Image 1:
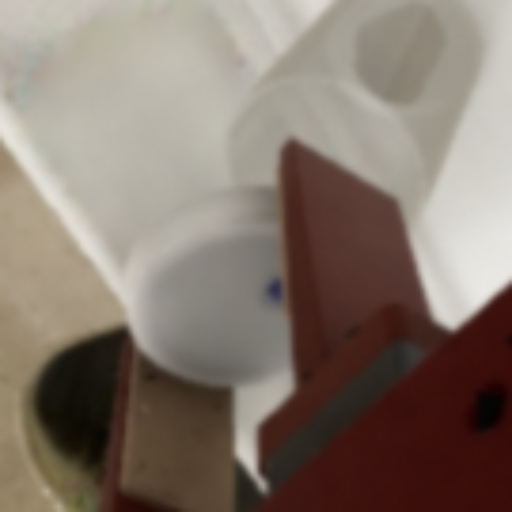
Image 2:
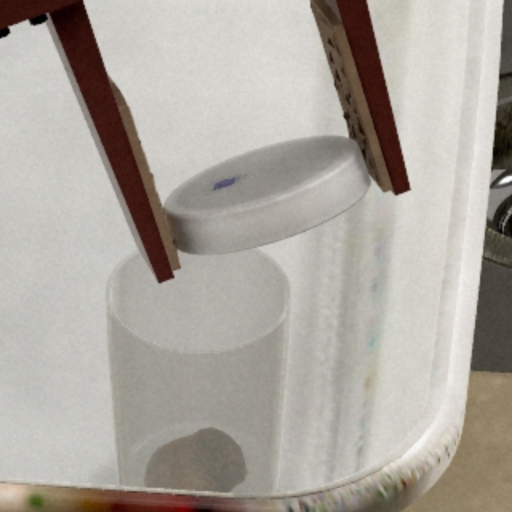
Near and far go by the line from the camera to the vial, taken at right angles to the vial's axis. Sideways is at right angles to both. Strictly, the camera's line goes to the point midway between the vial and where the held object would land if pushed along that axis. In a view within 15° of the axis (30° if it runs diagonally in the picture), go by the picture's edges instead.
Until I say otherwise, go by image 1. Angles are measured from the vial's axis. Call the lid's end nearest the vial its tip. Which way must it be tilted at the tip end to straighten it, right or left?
right
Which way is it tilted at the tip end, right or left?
left
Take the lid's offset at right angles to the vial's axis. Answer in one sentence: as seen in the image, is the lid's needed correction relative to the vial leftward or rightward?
Its needed correction is rightward.
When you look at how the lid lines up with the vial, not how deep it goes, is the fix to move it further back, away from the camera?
No
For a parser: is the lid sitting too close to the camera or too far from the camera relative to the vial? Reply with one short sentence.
It is too far from the camera.
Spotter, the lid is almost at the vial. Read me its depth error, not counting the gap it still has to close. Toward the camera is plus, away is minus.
-16.2 mm
